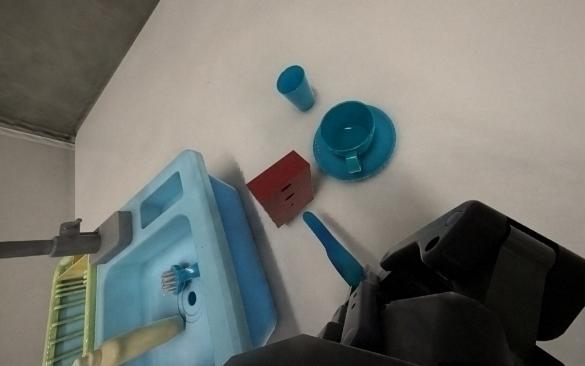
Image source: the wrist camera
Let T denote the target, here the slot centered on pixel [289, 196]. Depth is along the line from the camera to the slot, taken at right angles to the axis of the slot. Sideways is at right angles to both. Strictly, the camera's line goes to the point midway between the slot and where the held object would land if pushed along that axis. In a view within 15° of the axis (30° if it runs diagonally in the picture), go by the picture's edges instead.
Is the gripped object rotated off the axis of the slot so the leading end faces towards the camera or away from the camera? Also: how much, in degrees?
21° away

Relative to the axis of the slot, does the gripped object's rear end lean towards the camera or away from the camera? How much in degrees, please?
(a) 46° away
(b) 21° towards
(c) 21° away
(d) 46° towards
b

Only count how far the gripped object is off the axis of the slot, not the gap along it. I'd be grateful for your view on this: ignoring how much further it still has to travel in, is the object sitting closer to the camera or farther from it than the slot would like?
farther

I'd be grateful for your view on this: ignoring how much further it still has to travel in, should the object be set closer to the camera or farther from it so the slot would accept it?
closer

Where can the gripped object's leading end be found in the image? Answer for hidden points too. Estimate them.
[304, 212]

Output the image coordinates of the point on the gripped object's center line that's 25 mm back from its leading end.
[318, 228]

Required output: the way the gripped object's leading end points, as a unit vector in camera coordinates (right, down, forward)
[-0.45, -0.47, 0.76]

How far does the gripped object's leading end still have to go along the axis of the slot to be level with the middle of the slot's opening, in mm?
21.1 mm

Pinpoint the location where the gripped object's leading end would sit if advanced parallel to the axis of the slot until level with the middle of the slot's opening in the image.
[292, 199]
